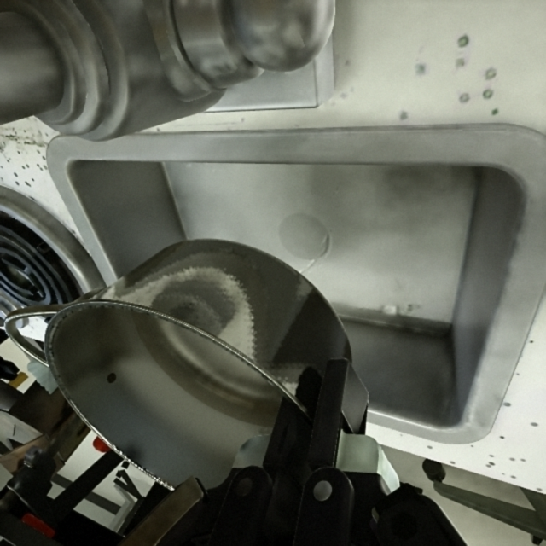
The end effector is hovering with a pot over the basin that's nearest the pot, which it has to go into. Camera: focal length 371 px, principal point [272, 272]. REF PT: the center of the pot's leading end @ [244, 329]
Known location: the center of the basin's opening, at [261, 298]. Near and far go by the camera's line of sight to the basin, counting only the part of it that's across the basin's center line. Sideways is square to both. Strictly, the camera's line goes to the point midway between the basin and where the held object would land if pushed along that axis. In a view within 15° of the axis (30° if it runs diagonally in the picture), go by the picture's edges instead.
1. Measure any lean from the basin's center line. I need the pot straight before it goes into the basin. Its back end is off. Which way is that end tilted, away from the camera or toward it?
Toward the camera.

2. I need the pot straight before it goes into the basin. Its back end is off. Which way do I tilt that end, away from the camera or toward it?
Away from the camera.

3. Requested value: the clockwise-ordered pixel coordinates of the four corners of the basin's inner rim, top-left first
[57, 158], [539, 166], [460, 435], [151, 351]

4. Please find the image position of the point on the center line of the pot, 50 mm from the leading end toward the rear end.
[193, 408]

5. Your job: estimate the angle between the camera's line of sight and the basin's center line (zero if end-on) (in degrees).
49°

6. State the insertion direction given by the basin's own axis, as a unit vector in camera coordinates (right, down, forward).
[0.39, -0.59, 0.71]

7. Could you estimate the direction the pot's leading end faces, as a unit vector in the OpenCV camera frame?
[0.37, -0.55, 0.75]

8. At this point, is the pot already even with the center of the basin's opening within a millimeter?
no

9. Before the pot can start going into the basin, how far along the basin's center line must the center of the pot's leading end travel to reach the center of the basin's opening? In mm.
24.0 mm

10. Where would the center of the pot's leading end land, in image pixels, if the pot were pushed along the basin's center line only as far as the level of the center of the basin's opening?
[263, 300]
